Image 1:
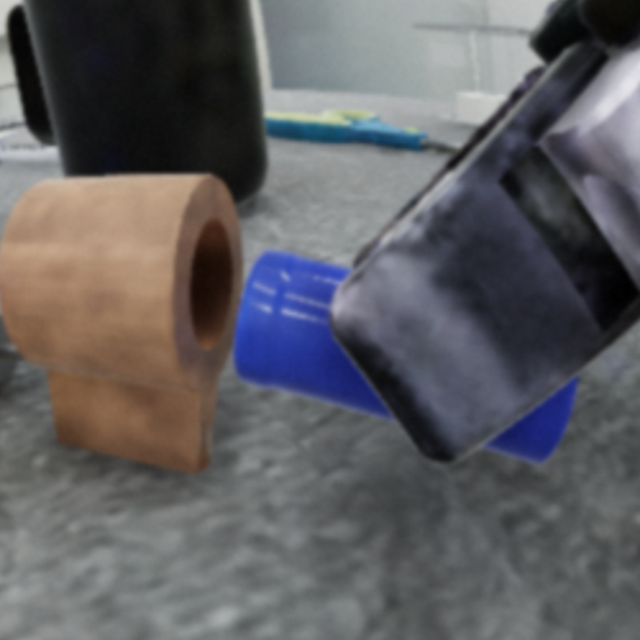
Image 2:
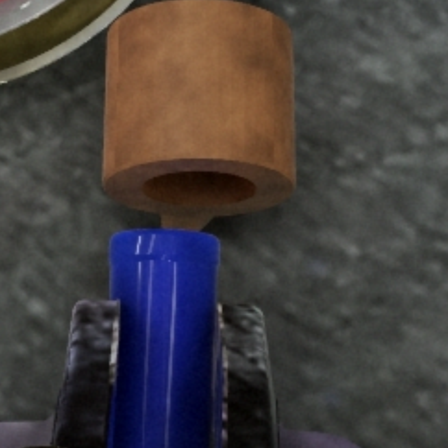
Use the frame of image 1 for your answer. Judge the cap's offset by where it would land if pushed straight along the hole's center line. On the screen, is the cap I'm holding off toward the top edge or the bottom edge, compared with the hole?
bottom
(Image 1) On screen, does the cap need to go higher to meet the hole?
Yes
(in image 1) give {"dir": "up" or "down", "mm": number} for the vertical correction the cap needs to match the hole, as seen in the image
{"dir": "up", "mm": 4}
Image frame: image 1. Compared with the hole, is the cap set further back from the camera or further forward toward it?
Further forward
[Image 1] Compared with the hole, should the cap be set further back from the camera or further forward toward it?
Further back
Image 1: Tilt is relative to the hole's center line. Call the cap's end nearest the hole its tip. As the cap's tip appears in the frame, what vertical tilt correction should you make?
Tip tilted down
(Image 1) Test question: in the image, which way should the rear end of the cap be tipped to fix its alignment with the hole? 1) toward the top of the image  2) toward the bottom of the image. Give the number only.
1
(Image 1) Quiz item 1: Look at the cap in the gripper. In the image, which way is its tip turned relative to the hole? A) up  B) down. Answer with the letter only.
A
